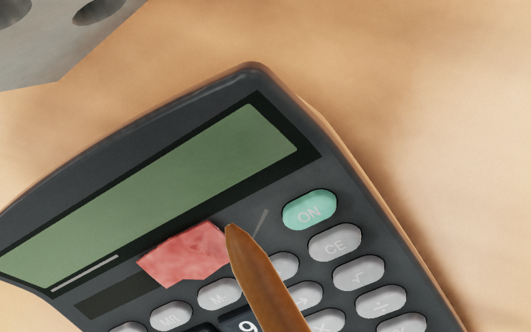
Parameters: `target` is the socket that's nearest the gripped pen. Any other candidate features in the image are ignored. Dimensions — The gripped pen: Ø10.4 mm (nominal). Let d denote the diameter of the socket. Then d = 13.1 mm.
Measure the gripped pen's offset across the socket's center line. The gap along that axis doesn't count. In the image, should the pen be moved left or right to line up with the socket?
Left
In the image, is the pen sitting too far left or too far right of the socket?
Right
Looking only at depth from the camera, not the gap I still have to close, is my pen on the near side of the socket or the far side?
It's on the far side.
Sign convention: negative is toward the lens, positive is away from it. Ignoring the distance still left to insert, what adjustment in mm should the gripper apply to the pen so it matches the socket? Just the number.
-3.7
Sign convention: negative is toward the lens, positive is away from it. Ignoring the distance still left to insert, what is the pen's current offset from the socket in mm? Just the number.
3.7
